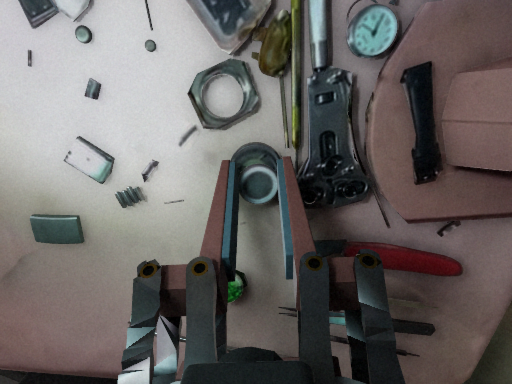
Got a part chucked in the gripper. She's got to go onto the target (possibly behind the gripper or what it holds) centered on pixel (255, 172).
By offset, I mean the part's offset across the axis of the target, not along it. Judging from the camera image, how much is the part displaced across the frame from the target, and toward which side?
1.9 mm toward the right
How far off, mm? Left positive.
-1.9 mm
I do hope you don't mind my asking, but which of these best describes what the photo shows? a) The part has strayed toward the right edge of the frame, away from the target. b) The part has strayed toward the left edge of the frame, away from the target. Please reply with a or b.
a
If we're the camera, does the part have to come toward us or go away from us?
toward us
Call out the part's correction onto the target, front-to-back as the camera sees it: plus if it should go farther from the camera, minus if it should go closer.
-4.8 mm
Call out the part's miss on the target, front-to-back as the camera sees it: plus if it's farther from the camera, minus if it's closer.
+4.8 mm
